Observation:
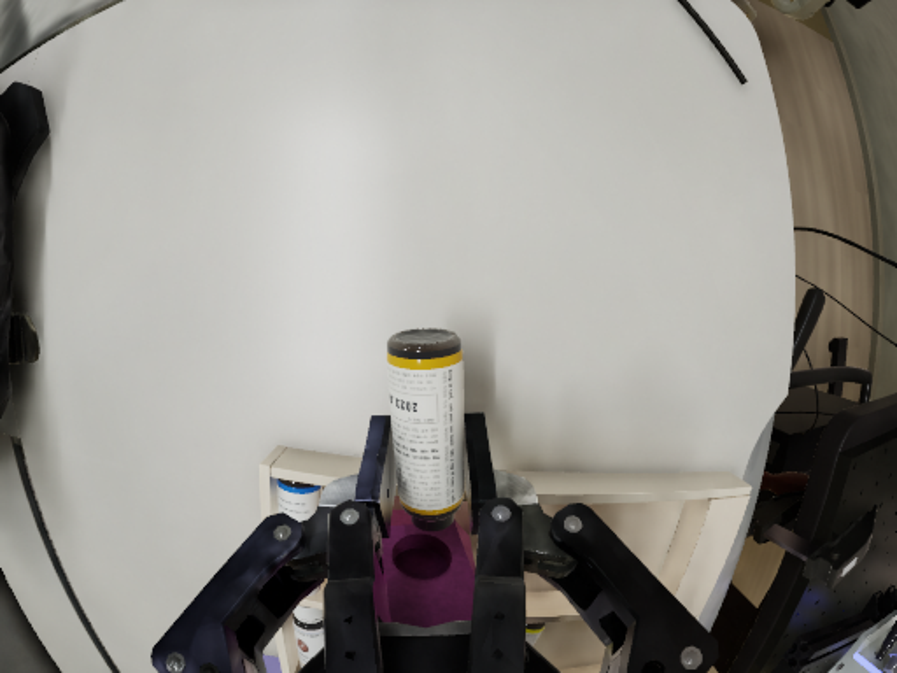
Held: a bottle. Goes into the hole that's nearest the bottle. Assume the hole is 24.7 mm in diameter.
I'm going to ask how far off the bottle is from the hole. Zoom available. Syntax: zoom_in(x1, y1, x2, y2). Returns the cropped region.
zoom_in(230, 260, 630, 660)
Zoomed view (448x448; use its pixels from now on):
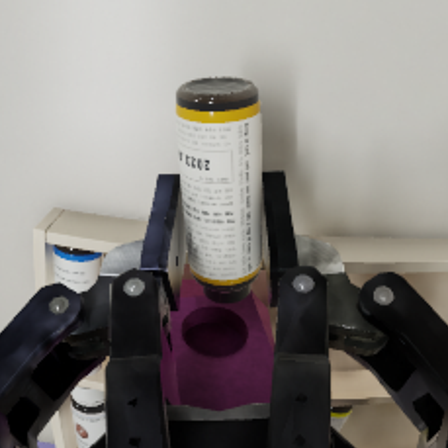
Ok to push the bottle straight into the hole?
No. Swing the bottle's rear end 8° right and 6° toward the camera, pivoting on its leading end. Shift the bottle 2 mm left. Then guide it straight in.
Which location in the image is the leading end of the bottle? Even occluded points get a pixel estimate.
[226, 288]
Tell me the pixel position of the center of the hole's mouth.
[214, 330]
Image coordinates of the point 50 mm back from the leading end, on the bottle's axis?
[219, 152]
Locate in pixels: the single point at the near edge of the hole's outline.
[210, 356]
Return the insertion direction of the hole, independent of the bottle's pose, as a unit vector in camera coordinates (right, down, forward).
[-0.12, 0.92, 0.36]
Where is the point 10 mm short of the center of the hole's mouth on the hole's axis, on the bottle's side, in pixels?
[216, 314]
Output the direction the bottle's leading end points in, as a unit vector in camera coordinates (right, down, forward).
[0.02, 0.97, 0.25]
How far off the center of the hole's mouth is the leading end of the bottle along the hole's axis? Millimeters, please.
24 mm
